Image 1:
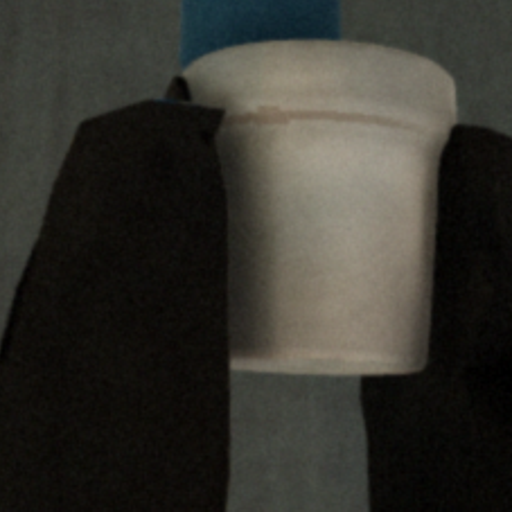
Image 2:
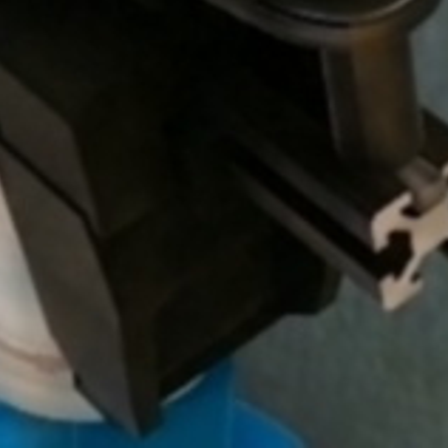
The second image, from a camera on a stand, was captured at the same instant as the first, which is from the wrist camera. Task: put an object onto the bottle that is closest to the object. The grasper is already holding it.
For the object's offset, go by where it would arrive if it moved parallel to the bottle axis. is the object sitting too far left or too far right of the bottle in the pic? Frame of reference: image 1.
too far right
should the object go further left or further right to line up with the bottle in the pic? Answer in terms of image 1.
further left
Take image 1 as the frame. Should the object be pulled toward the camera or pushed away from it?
pushed
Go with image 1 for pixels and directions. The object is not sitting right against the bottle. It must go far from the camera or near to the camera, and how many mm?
Far from the camera, by 2.8 mm.
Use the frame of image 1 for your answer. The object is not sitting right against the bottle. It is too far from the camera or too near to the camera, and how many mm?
Too near to the camera, by 2.8 mm.
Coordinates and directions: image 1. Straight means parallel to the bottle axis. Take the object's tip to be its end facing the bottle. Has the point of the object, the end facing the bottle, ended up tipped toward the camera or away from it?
Away from it
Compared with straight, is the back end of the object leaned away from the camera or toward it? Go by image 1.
Toward the camera
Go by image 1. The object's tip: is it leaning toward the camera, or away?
away
